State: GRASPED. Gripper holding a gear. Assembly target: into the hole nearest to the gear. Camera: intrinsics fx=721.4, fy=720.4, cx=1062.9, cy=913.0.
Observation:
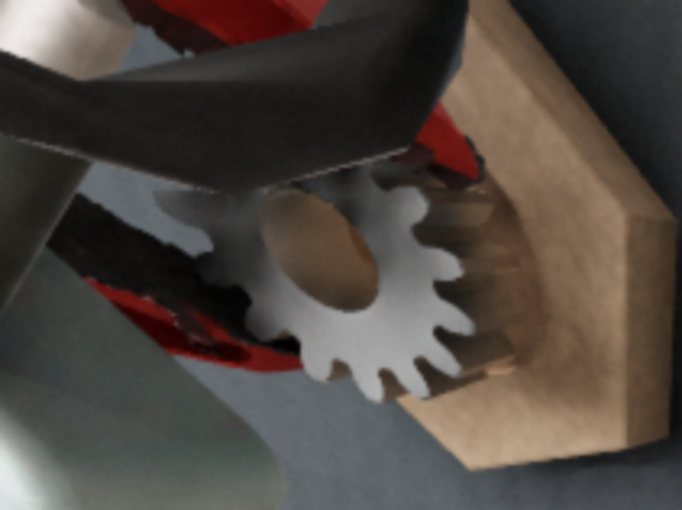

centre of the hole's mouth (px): (441, 250)
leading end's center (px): (398, 247)
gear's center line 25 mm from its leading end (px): (322, 252)
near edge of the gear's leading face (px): (517, 253)
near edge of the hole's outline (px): (536, 255)
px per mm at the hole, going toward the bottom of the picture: 6.7
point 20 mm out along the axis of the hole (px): (363, 246)
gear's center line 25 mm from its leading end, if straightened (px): (278, 241)
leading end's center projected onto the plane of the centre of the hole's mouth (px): (474, 252)
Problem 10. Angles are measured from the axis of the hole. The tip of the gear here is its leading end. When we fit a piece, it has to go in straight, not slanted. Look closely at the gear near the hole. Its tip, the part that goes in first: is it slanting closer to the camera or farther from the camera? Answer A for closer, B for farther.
B
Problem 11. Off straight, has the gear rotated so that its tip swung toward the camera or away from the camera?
Away from the camera
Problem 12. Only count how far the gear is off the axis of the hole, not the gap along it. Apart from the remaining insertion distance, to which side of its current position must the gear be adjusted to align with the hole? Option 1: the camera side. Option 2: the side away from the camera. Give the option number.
2
